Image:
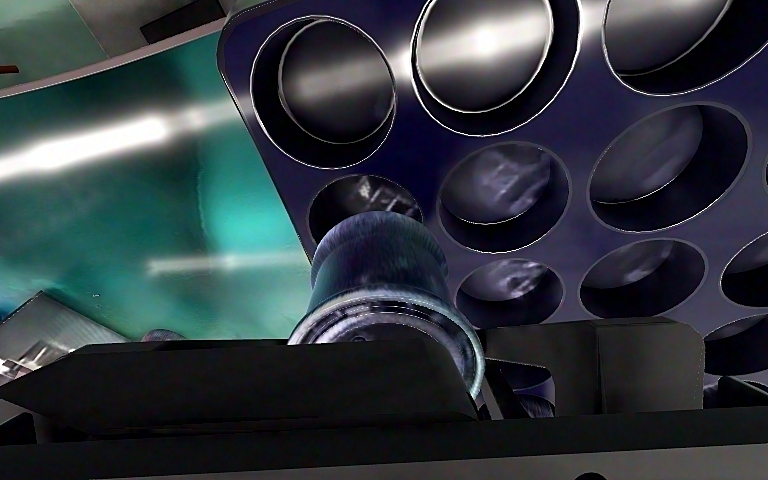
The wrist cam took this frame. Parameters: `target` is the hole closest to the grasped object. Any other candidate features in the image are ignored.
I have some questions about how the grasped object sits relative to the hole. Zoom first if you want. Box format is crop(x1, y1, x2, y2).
crop(280, 140, 560, 420)
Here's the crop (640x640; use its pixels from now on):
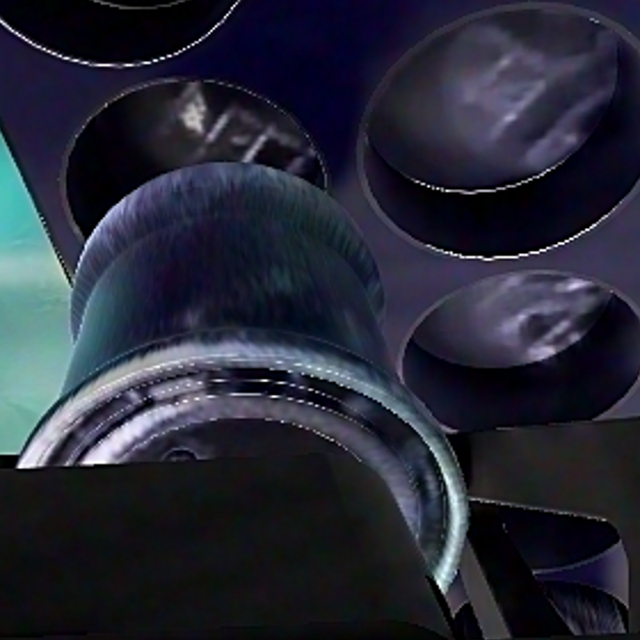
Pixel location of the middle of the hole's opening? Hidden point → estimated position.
(195, 199)
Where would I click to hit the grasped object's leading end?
(227, 299)
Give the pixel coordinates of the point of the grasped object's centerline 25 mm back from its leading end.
(229, 363)
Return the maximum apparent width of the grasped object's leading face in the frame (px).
300
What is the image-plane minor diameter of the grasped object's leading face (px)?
256
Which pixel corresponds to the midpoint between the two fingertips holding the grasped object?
(235, 482)
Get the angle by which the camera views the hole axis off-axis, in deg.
34
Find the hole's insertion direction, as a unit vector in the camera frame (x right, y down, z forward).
[0.09, -0.58, 0.81]
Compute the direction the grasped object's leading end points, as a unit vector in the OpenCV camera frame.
[-0.03, -0.45, 0.89]
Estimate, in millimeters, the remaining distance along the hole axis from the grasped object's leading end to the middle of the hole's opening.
41.9 mm
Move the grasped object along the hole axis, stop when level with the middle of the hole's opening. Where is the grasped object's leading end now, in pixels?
(242, 201)
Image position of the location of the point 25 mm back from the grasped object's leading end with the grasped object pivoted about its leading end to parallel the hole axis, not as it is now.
(215, 376)
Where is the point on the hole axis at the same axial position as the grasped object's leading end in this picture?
(171, 296)
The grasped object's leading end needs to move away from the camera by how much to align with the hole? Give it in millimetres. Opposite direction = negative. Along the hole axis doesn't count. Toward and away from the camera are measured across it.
2.6
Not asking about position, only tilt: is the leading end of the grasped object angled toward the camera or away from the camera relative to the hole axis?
away
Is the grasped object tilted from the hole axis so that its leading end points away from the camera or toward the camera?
away
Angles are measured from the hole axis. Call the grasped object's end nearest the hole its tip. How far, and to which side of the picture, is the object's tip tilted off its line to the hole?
5° to the left
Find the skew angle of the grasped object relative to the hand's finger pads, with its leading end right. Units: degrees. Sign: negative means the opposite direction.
0
